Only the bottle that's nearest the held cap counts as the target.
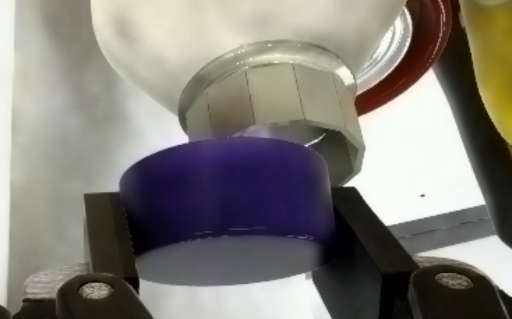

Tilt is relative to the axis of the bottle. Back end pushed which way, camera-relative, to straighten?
Toward the camera.
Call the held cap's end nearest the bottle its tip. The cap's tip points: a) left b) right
b
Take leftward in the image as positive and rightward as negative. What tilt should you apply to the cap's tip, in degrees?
3°
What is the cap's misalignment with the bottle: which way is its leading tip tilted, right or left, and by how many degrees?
Right, 3 degrees
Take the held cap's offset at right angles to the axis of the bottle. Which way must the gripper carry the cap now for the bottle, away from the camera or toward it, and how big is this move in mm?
Away from the camera, 13.9 mm.
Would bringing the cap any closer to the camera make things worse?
Yes
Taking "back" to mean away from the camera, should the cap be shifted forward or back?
back
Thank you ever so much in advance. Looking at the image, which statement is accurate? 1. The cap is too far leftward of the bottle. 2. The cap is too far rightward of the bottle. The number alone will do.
1
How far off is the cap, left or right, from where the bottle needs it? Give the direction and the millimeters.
11.6 mm left
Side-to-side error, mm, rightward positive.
-11.6 mm
